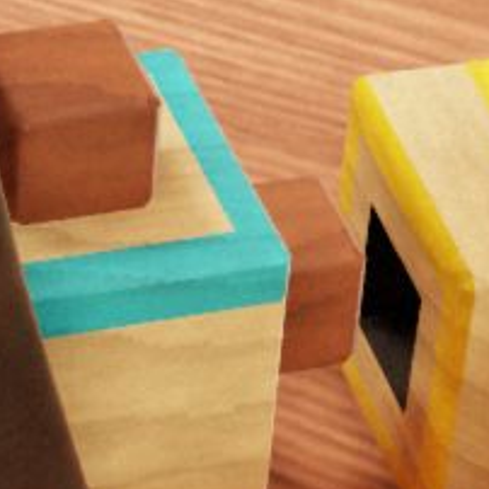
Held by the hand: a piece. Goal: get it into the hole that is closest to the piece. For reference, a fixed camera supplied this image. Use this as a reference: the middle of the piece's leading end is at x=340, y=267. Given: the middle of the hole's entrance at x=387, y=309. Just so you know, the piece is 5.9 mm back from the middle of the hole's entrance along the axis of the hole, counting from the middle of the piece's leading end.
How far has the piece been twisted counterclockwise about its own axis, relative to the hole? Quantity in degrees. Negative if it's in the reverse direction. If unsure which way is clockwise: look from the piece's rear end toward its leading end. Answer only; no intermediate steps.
1.6
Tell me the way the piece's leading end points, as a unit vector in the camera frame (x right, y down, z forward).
[0.93, -0.15, 0.35]
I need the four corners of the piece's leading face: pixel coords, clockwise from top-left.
x=321, y=163, x=373, y=253, x=359, y=372, x=309, y=280
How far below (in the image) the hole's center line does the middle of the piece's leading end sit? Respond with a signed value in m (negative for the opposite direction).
-0.0043
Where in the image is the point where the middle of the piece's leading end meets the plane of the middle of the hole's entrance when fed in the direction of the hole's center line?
x=402, y=259
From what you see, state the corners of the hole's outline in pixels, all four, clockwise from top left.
x=370, y=201, x=421, y=299, x=404, y=417, x=355, y=318
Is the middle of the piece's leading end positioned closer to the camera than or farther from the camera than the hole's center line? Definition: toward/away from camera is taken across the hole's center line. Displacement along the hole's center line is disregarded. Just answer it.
Closer
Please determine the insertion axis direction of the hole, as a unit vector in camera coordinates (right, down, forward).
[0.93, -0.13, 0.33]
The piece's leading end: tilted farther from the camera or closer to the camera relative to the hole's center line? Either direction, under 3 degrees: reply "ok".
ok
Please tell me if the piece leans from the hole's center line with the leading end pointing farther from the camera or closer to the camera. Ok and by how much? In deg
0.9 degrees farther
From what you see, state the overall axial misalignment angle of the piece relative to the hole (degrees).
1.4
